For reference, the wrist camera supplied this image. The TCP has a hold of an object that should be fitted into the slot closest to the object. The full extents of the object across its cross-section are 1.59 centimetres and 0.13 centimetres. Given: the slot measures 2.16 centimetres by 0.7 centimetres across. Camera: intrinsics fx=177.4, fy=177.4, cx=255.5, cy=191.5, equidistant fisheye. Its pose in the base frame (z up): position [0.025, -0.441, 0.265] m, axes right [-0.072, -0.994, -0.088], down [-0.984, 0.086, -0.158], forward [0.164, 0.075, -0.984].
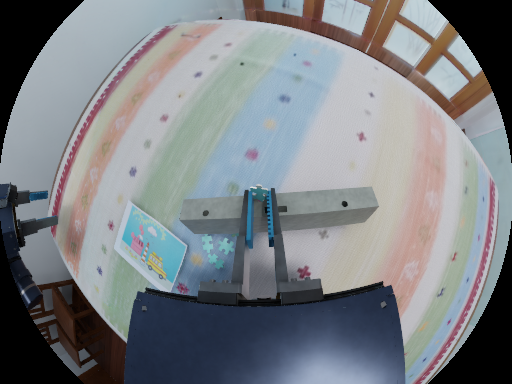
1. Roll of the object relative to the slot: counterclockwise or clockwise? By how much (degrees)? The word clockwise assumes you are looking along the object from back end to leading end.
11.6° clockwise
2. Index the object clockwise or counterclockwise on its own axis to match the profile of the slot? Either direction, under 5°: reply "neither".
Counterclockwise
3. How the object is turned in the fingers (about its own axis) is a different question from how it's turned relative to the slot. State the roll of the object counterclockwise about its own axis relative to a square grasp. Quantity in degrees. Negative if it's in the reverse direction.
-11.6
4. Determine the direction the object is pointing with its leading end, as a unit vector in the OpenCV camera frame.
[0.09, 0.50, 0.86]
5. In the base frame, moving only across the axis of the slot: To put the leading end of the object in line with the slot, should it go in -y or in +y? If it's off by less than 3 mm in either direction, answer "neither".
-y
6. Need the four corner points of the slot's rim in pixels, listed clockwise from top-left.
(264, 207), (286, 205), (287, 212), (264, 213)
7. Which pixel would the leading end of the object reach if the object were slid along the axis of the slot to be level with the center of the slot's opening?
(261, 203)
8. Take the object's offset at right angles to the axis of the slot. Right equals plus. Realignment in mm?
13.4 mm
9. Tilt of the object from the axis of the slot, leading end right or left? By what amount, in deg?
0.9° left
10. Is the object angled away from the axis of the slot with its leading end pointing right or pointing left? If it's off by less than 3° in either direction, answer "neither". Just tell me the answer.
neither
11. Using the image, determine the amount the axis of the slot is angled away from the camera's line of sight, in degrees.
27.9
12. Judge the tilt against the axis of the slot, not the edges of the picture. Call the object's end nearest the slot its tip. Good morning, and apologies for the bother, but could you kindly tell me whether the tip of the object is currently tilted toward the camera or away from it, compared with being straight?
Away
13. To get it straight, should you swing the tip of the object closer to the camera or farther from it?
closer
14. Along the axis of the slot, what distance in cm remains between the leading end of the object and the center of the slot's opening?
0.36 cm
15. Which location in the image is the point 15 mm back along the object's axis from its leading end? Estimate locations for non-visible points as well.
(259, 193)
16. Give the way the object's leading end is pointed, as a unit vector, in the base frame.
[-0.36, 0.02, -0.93]
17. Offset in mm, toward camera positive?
-8.8 mm
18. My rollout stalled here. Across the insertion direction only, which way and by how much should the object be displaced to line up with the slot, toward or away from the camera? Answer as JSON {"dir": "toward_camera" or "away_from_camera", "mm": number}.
{"dir": "toward_camera", "mm": 8.8}
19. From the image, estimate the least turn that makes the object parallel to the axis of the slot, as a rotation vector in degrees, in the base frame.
[-1, 4, 0]
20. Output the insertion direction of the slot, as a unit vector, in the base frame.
[-0.42, 0.00, -0.91]
